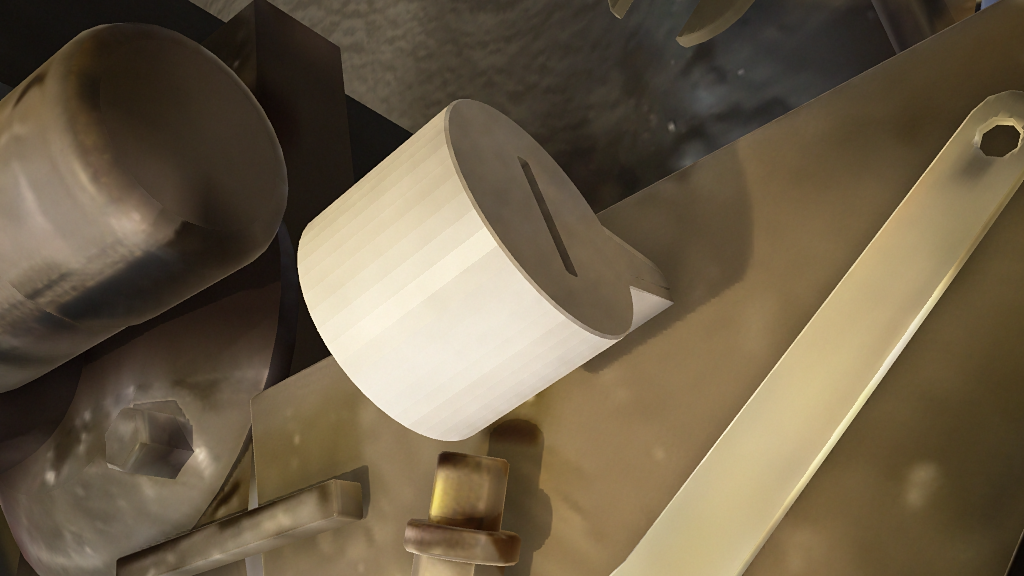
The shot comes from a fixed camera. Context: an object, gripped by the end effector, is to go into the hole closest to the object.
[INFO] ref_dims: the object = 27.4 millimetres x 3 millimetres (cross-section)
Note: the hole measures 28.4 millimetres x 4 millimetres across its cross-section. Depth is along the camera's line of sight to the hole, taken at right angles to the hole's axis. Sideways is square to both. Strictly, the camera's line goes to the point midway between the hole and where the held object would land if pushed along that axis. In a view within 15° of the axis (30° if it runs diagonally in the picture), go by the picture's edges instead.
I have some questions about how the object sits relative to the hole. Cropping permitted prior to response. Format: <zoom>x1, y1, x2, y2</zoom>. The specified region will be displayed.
<zoom>300, 0, 850, 550</zoom>
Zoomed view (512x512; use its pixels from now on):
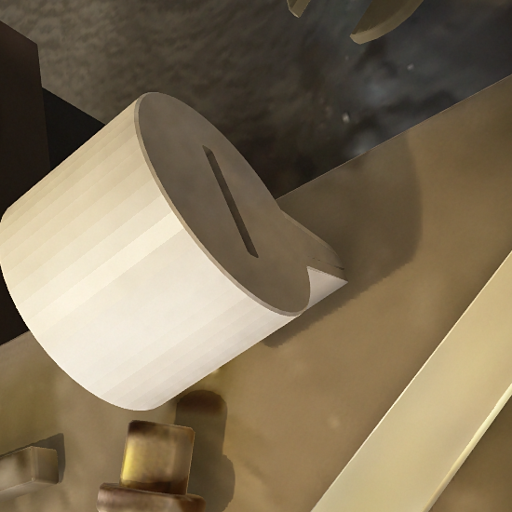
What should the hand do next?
Swing the object's rear end 20° down in the image and 19° toward the camera, pivoting on its leading end. Move the object 14.6 mm down in the image and 12.2 mm away from the camera. Then guide it straight in.
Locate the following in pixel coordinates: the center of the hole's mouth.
(229, 199)
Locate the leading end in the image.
(323, 26)
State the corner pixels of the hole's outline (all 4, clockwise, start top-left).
(201, 143), (212, 150), (259, 259), (248, 253)
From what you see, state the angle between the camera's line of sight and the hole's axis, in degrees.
71°
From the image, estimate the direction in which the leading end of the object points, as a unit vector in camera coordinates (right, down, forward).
[-0.53, 0.84, 0.10]
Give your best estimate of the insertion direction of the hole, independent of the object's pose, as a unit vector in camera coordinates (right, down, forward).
[-0.75, 0.54, 0.39]
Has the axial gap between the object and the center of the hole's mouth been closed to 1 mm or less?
no
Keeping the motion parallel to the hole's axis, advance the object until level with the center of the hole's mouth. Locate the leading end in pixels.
(166, 151)
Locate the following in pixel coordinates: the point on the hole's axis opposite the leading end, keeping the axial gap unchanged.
(379, 88)
